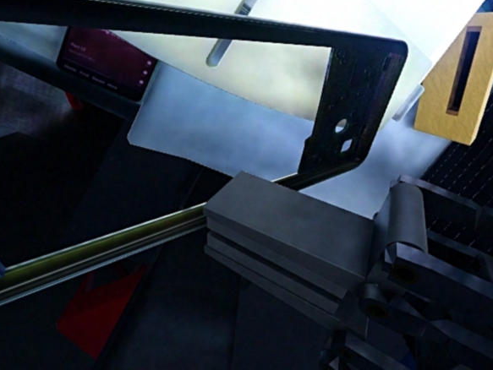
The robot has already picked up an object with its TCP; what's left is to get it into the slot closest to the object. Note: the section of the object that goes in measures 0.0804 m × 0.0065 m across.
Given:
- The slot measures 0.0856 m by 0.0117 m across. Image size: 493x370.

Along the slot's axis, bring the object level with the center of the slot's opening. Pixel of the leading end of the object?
[460, 78]
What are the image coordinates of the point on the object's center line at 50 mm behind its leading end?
[313, 122]
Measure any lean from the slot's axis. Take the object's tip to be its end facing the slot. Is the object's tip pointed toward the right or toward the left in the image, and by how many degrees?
Toward the right, 8°
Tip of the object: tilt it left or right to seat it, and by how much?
Left by 8°
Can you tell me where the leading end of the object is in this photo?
[381, 110]
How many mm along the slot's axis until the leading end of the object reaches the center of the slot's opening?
Unclear when looking along the axis: about 150 to 181 mm. A look from the side would help.
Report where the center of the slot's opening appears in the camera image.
[462, 73]
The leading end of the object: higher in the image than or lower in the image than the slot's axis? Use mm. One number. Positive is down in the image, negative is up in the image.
+5.0
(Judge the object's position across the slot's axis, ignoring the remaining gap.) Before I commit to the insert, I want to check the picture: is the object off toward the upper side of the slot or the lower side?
It's off toward the lower side in the picture.
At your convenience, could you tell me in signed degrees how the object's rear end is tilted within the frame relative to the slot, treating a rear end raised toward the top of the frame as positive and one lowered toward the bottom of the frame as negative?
+4°
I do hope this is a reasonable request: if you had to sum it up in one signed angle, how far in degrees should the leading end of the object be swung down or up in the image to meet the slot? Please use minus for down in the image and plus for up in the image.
+4°
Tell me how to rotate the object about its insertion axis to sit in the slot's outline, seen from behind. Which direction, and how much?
Counterclockwise, 13 degrees
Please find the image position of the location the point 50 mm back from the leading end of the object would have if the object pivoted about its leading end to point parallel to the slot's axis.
[323, 133]
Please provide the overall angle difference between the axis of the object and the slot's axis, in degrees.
9°
